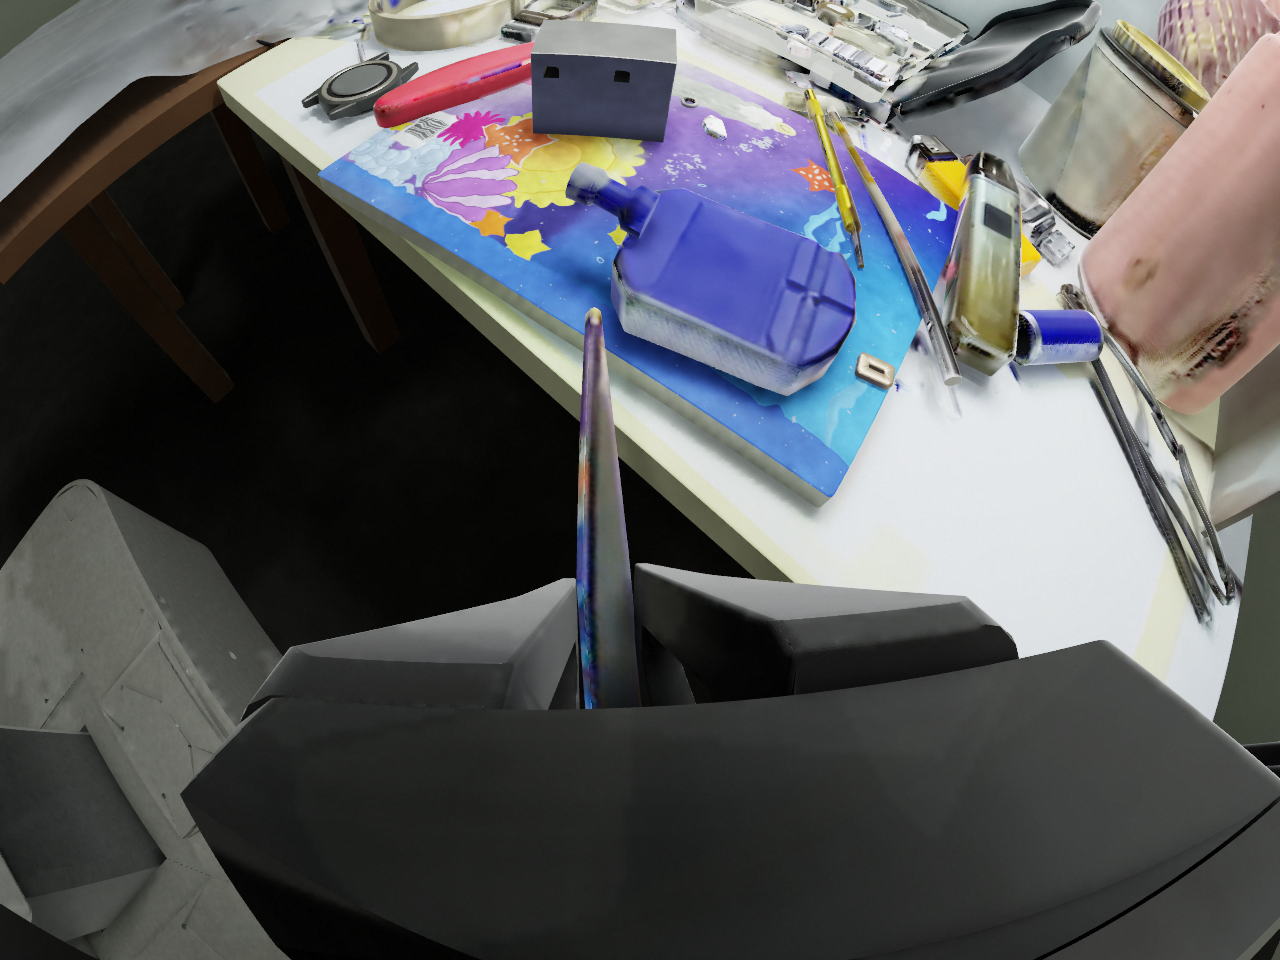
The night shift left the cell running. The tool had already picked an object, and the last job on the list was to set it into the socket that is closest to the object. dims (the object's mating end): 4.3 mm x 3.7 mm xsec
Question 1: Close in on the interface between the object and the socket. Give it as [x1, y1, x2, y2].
[290, 0, 890, 600]
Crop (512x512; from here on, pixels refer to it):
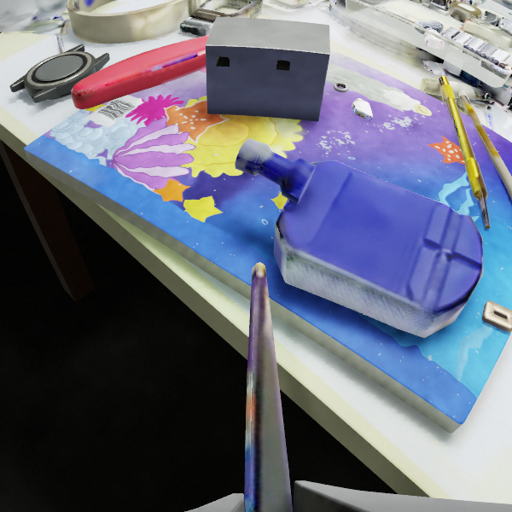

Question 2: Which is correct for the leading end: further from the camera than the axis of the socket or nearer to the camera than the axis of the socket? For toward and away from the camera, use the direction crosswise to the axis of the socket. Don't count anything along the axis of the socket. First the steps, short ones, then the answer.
Leading end at [259, 263], socket at [283, 65]
Gap along the axis ≈ 111.1 mm
Pushed straight in, it lands at [283, 51]
Its miss has a component of 14.1 px nearer to the camera
Scale that way ≈ 2.06 px/mm
Offset = 14.1 / 2.06 = 6.8 mm
=> Nearer

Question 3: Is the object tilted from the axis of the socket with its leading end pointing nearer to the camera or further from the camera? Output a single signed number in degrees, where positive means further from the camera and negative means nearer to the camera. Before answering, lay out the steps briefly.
If it were straight, the object would be seen about 52° from end-on
It's seen about 66° from end-on
Its rear end leans 66 - 52 = 14° further from the camera, so its leading end points nearer to the camera
=> -14

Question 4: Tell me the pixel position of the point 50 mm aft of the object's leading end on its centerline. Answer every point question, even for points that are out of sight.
[270, 468]

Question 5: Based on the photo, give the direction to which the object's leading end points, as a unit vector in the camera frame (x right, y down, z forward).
[-0.06, -0.99, 0.13]

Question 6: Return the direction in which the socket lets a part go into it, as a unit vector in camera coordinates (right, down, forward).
[0.03, -0.93, 0.37]

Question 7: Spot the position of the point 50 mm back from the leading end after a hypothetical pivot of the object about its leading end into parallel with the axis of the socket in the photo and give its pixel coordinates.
[242, 460]
